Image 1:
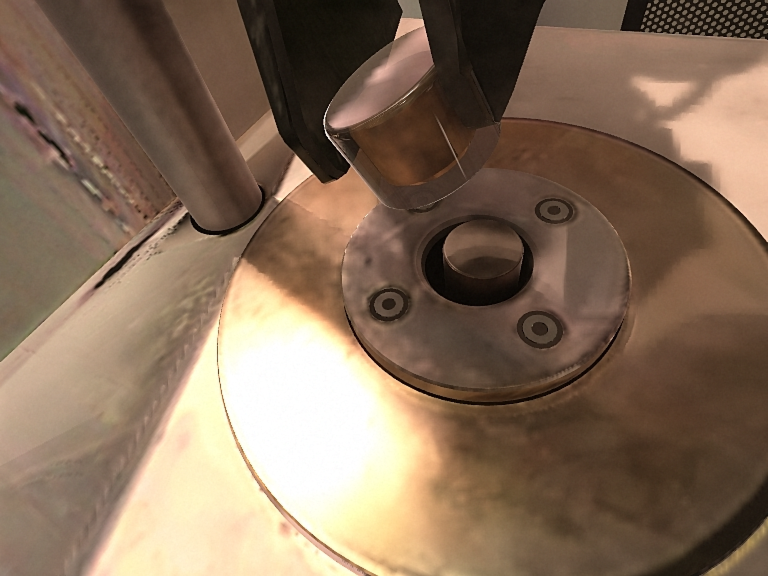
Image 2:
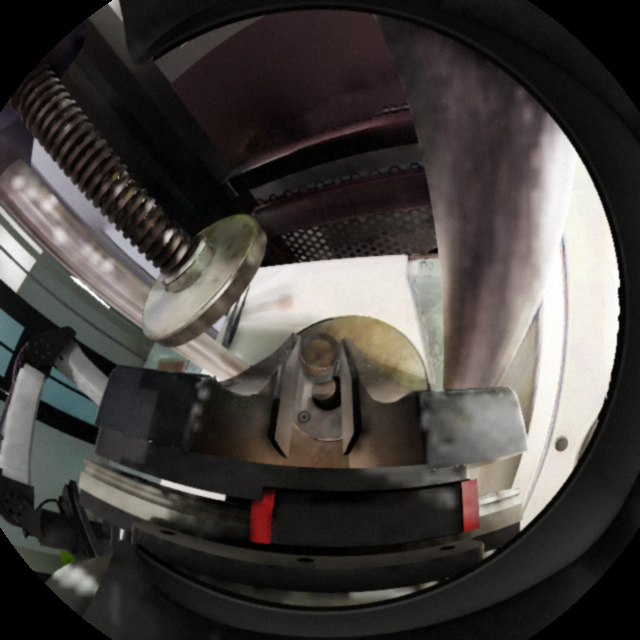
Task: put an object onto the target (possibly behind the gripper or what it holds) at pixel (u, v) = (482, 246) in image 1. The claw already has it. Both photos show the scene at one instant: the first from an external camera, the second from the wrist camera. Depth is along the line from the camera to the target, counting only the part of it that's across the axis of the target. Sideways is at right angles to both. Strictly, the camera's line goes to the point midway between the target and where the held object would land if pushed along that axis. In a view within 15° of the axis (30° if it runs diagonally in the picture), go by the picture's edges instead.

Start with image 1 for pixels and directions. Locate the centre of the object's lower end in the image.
(435, 158)

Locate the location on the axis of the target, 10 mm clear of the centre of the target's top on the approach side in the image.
(484, 215)

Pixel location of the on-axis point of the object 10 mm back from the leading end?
(406, 112)

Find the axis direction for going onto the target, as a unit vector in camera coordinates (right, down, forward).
[0.15, 0.58, 0.80]

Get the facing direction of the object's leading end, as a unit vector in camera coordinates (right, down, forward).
[0.55, 0.54, 0.63]

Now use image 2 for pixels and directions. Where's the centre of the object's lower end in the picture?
(318, 364)

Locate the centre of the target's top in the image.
(323, 387)

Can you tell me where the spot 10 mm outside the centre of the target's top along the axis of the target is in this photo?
(317, 382)

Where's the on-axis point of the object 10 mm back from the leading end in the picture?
(318, 356)

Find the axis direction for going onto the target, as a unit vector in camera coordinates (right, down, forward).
[0.40, 0.53, 0.75]

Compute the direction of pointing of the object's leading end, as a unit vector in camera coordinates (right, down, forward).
[-0.02, 0.59, 0.81]

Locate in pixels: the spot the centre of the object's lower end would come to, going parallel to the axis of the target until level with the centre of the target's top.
(335, 380)

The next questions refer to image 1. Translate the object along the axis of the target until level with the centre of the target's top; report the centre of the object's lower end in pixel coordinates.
(442, 258)

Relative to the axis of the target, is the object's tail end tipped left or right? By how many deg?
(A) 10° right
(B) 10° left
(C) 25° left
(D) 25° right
C

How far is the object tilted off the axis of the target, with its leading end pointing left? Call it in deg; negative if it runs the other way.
-25

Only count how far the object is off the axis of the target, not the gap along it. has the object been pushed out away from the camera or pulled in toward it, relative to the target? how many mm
pulled in toward the camera, 3.4 mm

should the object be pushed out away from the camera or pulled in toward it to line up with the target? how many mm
pushed out away from the camera, 3.4 mm

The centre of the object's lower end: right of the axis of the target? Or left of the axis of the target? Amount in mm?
9.2 mm left

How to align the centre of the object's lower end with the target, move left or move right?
Right

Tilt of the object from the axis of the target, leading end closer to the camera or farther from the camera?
Closer
